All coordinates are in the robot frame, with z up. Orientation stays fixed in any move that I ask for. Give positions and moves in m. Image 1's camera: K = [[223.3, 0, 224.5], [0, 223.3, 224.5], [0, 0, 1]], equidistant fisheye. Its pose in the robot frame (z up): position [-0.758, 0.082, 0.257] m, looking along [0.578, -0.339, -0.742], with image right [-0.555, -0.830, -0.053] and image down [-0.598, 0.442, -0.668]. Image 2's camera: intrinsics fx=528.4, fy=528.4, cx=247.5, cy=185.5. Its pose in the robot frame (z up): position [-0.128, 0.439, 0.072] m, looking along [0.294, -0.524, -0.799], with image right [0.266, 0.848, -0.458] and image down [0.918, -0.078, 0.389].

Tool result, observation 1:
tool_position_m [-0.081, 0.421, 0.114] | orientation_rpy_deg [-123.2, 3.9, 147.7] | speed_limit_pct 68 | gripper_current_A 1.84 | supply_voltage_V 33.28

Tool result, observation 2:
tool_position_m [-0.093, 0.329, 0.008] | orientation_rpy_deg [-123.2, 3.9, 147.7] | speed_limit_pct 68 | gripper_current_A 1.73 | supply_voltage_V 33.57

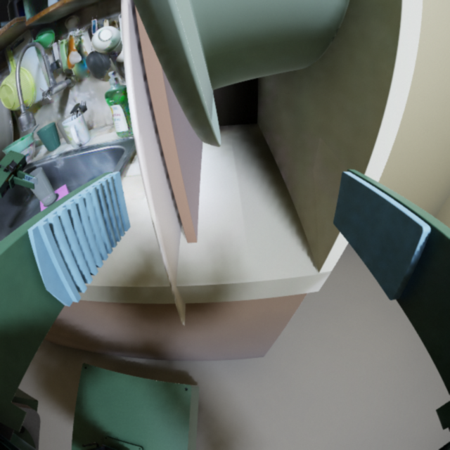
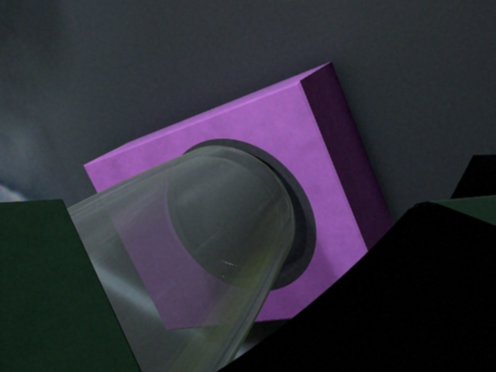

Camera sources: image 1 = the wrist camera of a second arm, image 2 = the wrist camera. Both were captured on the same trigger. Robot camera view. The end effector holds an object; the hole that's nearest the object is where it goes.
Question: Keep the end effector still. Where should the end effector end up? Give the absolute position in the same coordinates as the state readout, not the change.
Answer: [-0.093, 0.329, 0.008]
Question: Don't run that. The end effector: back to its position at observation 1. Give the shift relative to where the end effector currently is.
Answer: [0.012, 0.092, 0.106]
